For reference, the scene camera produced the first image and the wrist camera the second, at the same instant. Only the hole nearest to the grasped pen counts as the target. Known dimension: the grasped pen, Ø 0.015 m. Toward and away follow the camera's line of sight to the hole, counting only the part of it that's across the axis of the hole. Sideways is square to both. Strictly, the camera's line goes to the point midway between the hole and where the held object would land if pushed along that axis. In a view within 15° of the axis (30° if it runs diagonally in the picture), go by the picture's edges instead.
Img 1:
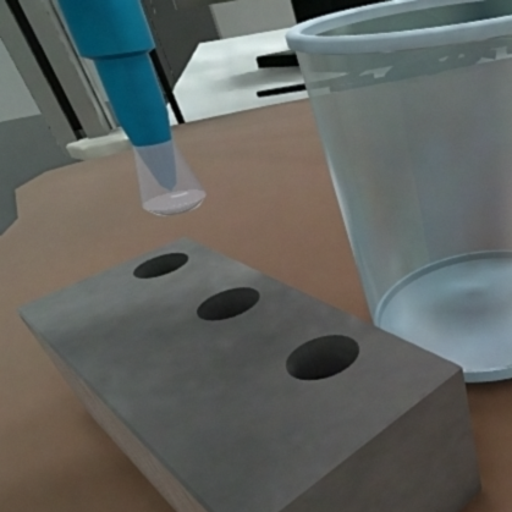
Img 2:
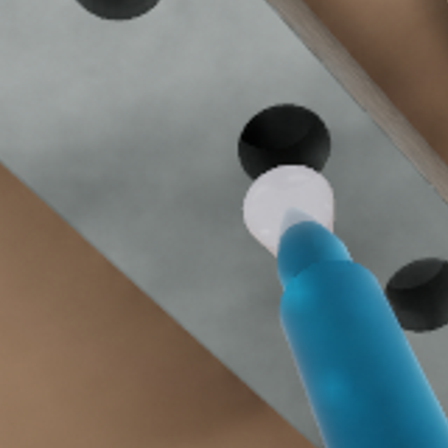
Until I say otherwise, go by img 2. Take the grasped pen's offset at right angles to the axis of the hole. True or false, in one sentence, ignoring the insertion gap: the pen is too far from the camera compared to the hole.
False, it is not too far from the camera.
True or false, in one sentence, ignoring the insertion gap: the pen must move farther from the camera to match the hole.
True, it must move farther from the camera.
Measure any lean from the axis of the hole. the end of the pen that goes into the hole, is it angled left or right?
left
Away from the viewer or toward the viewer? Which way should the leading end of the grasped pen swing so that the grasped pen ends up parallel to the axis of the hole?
toward
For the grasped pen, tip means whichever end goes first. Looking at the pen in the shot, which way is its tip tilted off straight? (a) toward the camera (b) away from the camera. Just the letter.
b
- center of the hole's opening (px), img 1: x=228, y=303
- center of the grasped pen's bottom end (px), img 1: x=177, y=207
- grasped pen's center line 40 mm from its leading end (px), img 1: x=108, y=25
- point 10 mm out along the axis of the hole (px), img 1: x=214, y=271
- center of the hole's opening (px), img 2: x=284, y=147
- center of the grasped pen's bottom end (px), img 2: x=286, y=202
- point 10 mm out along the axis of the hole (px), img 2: x=292, y=171
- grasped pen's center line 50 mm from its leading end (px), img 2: x=354, y=361
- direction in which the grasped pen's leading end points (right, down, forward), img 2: [-0.22, -0.45, 0.87]
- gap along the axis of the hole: 27.3 mm
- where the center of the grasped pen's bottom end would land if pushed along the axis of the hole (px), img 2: x=266, y=132
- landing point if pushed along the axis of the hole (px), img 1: x=218, y=299
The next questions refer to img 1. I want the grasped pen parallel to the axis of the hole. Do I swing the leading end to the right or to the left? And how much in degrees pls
right, 3°
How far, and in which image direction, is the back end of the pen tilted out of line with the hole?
3° to the right
